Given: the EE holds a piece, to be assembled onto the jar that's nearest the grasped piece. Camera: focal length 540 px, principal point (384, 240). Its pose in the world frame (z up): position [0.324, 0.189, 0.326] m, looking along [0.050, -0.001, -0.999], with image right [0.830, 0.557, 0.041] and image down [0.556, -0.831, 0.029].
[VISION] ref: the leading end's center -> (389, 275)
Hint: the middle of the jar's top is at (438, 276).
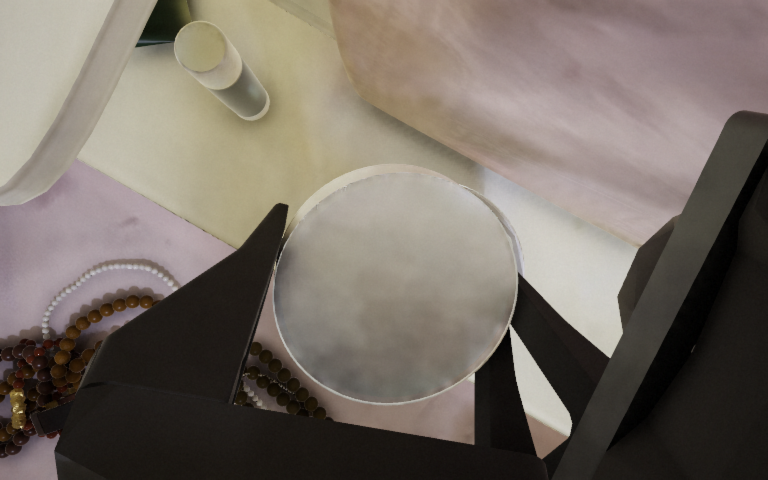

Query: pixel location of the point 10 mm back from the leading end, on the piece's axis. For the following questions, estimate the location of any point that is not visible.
(395, 288)

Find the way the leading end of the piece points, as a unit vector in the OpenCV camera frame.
[-0.15, -0.26, 0.95]

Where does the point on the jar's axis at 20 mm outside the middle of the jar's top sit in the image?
(448, 283)

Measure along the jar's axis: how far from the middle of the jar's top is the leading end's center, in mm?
Can't tell exactly from nearly end-on: roughly 11 to 30 mm. A side view would settle it.

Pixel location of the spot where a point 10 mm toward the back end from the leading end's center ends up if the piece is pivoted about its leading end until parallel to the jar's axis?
(391, 279)

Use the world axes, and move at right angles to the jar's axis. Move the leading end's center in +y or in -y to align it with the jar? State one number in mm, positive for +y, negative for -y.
7.4

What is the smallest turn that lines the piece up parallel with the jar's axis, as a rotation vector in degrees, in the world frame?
[-8, -13, 0]

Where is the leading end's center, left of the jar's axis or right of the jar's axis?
Left

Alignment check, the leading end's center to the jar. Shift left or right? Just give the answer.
Right

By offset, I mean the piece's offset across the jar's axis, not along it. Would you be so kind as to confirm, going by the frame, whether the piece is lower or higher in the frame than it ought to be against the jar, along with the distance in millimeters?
Higher, 2.6 mm

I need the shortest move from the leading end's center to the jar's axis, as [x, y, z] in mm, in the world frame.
[15.6, 7.4, 0.0]

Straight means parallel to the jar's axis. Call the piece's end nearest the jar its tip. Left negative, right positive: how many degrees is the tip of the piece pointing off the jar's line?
-6°

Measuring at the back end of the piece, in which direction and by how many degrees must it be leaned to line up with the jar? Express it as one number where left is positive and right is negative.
+6°

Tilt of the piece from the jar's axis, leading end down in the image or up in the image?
Up

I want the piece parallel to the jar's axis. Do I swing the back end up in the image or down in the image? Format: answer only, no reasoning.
Up
